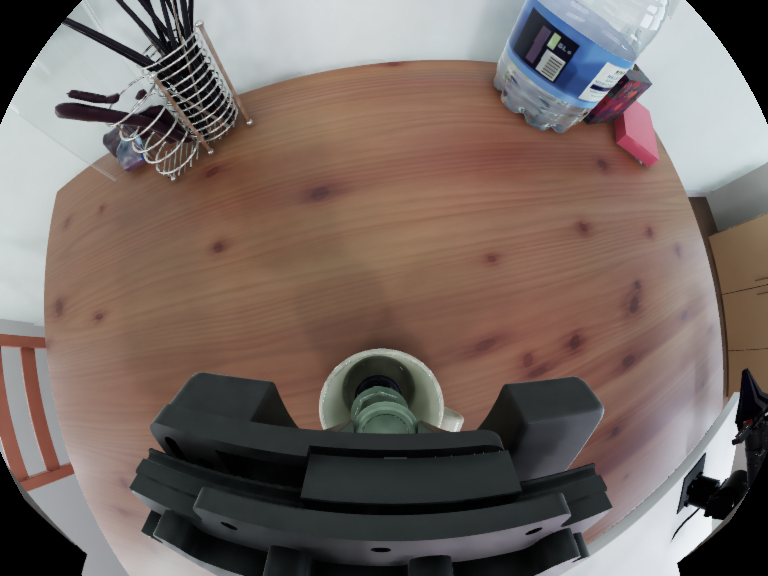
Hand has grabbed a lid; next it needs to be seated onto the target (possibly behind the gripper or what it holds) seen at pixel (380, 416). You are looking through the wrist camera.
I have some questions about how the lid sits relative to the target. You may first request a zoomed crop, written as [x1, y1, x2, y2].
[320, 370, 440, 490]
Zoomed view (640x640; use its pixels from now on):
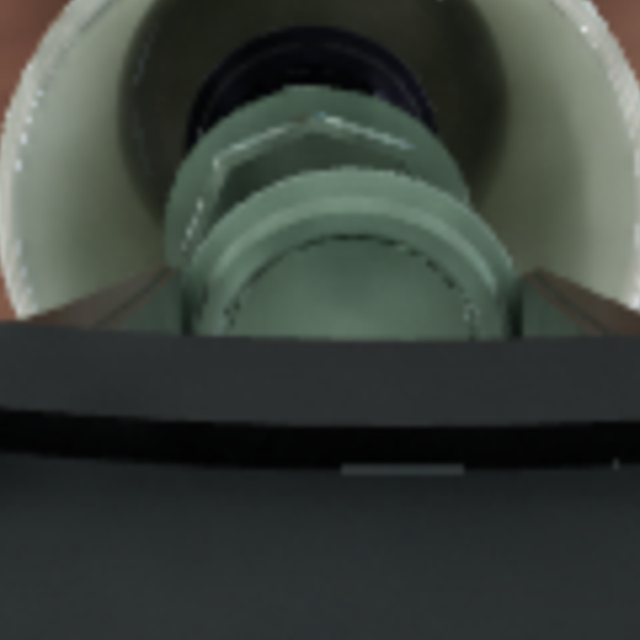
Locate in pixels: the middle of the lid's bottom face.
[350, 330]
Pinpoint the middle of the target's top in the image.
[321, 247]
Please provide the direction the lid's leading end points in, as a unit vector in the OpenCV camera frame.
[0.00, 0.14, 0.99]
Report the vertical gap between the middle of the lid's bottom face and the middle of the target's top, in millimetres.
15 mm
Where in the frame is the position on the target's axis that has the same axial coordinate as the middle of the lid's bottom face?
[326, 286]
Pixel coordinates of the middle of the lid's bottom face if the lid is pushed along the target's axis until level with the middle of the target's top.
[343, 287]
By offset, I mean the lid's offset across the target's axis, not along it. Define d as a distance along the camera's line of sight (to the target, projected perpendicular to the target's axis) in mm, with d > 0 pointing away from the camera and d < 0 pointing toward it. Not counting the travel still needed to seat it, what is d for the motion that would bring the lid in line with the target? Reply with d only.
-5
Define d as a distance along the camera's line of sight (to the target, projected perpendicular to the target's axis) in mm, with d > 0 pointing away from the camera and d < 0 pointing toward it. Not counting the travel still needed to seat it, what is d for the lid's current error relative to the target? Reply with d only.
5
